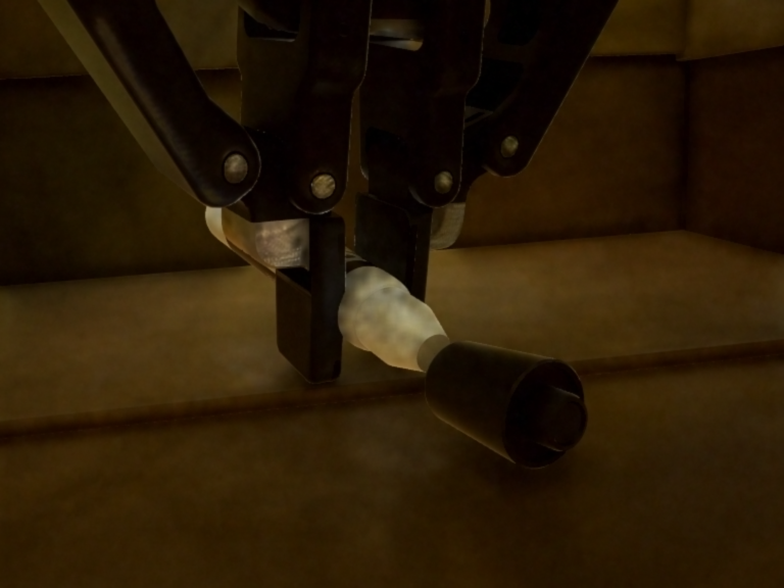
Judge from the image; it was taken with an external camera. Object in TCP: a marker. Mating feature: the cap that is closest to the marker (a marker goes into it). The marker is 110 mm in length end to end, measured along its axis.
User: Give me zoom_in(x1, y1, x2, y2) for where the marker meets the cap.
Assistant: zoom_in(250, 260, 510, 520)
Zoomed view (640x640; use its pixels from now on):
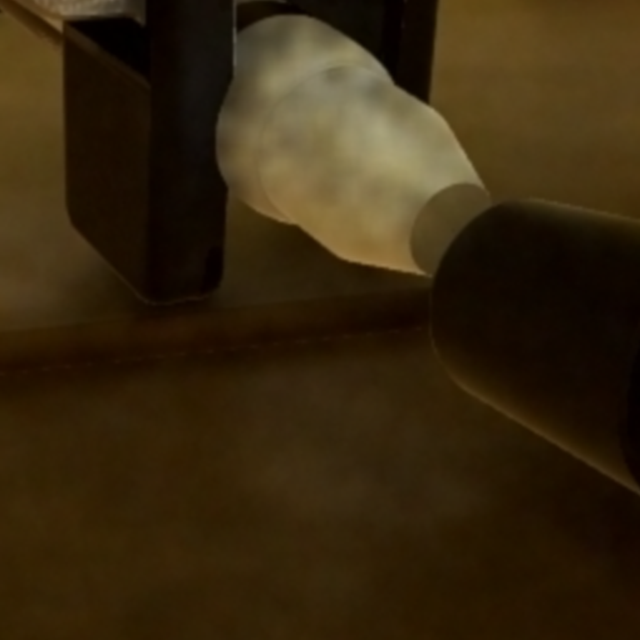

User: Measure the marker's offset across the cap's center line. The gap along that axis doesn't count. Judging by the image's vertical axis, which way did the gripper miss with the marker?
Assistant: Up

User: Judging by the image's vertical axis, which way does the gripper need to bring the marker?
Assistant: Down

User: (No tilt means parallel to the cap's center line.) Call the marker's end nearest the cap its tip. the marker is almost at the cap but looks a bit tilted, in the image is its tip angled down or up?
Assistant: its tip is angled down.

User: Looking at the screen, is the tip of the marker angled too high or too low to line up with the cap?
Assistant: Too low
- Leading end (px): (453, 230)
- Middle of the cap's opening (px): (510, 297)
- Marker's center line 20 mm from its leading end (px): (324, 139)
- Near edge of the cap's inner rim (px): (438, 271)
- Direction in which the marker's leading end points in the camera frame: [0.51, 0.33, -0.79]
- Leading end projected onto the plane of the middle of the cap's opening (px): (515, 252)
